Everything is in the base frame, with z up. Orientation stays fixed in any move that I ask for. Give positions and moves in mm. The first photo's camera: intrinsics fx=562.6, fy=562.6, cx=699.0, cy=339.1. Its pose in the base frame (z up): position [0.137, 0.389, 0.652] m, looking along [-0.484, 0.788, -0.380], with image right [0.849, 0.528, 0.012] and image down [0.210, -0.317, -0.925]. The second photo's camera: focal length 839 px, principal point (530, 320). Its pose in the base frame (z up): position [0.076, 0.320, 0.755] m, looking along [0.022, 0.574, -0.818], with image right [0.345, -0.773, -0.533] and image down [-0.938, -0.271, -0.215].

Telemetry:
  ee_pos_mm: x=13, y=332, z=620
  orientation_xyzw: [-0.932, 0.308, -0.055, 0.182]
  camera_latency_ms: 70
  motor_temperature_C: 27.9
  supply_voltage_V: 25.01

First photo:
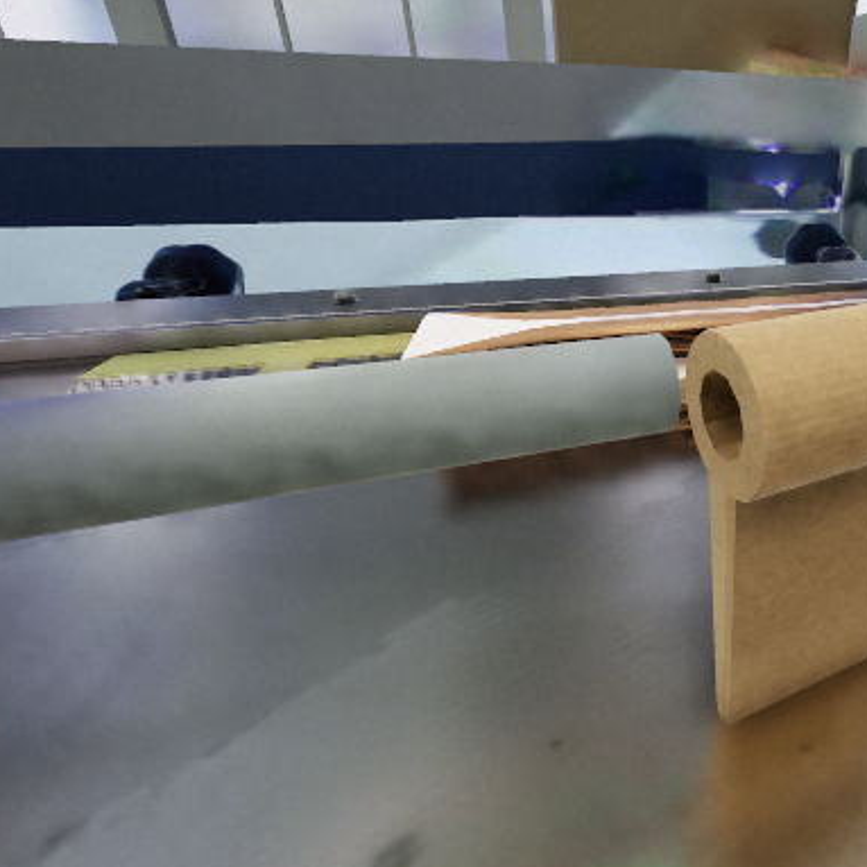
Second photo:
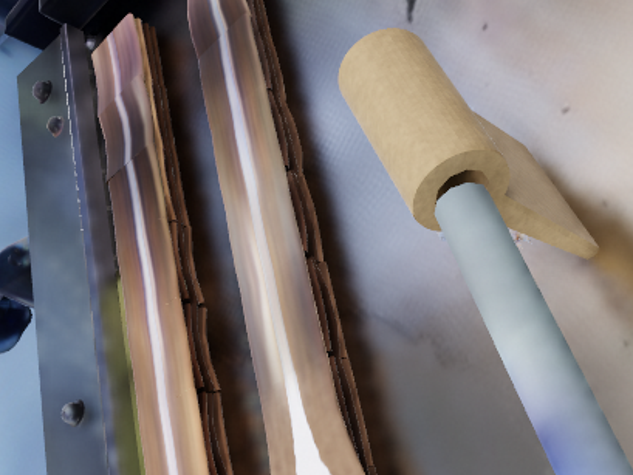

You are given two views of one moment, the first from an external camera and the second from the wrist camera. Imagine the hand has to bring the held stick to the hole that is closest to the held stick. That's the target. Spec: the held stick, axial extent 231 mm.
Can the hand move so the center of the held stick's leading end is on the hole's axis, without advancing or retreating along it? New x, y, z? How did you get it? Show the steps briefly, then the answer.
Now at x=13, y=332, z=620
Move by x=-1, y=1, z=-8
x: 13 - 1 = 12
y: 332 + 1 = 333
z: 620 - 8 = 612
=> x=12, y=333, z=612
